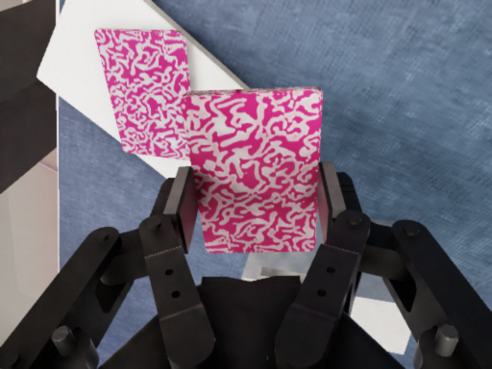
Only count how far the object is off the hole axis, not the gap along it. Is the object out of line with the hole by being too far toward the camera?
Yes
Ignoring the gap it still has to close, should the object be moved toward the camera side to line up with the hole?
No
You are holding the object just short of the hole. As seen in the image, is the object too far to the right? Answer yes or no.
No
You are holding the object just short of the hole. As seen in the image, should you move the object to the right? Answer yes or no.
Yes
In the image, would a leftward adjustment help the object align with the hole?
No
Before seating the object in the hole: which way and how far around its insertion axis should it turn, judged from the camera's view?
clockwise 12°
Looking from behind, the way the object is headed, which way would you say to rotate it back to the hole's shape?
Clockwise.
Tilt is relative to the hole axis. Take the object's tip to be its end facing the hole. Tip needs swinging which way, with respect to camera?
Away from the camera.
